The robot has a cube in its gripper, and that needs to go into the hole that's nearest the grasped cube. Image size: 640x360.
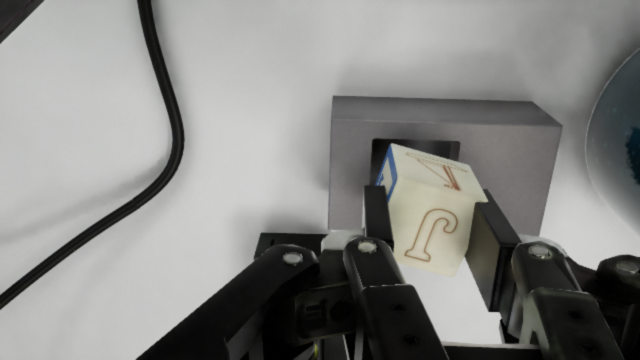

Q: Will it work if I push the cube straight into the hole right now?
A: Not yet. Turn the cube 14.6 degrees counterclockwise, as seen from its tail end. Then push it straight in.
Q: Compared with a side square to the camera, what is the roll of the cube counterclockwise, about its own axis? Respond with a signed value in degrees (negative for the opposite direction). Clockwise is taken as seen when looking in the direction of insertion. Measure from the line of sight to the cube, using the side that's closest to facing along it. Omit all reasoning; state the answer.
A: -33.6
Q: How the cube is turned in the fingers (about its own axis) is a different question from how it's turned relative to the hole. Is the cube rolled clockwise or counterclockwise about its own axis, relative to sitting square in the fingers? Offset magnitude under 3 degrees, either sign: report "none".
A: clockwise
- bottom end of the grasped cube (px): (415, 189)
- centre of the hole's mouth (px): (412, 179)
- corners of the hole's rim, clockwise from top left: (372, 138), (460, 141), (450, 218), (367, 215)
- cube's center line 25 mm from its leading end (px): (425, 222)
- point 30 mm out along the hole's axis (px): (423, 216)
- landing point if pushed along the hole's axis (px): (413, 180)
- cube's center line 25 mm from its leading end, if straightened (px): (425, 221)
